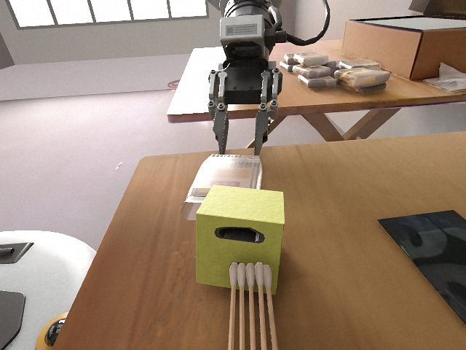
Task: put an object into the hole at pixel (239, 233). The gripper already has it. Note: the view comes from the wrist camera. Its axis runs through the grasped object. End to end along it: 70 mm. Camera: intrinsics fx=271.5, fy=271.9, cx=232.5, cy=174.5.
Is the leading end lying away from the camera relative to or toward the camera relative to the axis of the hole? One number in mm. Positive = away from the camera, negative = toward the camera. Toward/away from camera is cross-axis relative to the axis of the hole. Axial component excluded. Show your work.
Leading end at [250, 263], hole at [239, 233]
Gap along the axis ≈ 5.4 mm
Pushed straight in, it lands at [251, 256]
Its miss has a component of 20.0 px away from the camera
Scale that way ≈ 1.65 px/mm
Offset = 20.0 / 1.65 = 12.1 mm
Final answer: 12.1

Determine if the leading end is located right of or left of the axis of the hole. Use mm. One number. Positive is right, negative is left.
8.1

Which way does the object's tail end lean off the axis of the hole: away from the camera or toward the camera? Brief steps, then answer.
Leading end at [250, 263]
30 mm back along its center line: [251, 321]
If it were straight, that would be at [242, 310]
The difference has a component of 9.4 px away from the camera
At about 1.89 px/mm, that's 9.4 / 1.89 = 5.0 mm
Its tail end leans asin(5.0 / 30) = 10° that way, so its leading end points toward the camera
Final answer: away

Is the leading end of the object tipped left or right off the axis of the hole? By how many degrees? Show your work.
Leading end at [250, 263]
30 mm back along its center line: [251, 321]
If it were straight, that would be at [242, 310]
The difference has a component of 11.1 px right
At about 2.51 px/mm, that's 11.1 / 2.51 = 4.4 mm
Its tail end leans asin(4.4 / 30) = 8° that way, so its leading end points left
Final answer: left, 8°

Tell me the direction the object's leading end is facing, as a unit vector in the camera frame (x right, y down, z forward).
[0.03, -0.50, 0.86]
